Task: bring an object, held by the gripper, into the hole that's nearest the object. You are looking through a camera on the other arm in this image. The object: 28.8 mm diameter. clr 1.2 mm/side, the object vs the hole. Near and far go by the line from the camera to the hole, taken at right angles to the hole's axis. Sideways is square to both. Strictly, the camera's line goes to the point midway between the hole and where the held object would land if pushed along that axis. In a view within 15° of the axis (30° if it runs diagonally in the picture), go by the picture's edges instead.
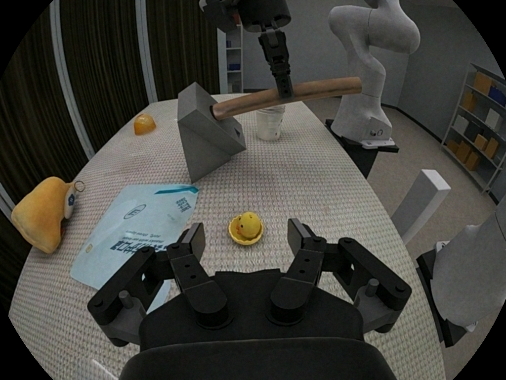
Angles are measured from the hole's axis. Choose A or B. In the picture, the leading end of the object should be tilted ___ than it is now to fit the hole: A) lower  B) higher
A
